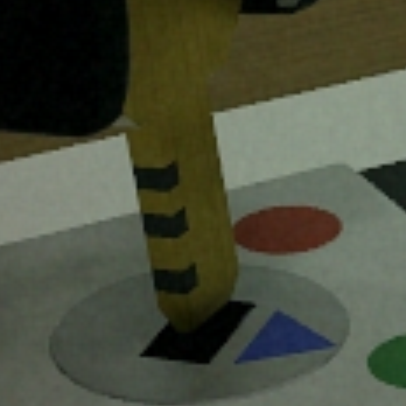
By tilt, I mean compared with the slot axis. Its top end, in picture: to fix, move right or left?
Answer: right

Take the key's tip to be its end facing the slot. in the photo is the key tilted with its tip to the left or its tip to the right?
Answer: right

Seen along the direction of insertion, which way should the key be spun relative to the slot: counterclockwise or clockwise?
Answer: It should be spun counterclockwise.

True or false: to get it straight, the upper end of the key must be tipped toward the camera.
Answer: True

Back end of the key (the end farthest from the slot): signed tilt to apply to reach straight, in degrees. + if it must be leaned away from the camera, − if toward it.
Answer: -2.1°

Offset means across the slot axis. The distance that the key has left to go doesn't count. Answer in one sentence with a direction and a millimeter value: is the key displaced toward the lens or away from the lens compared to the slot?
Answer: It is displaced 2.2 mm away from the lens.

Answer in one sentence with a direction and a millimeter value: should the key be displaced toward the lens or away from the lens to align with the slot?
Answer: It should be displaced 2.2 mm toward the lens.
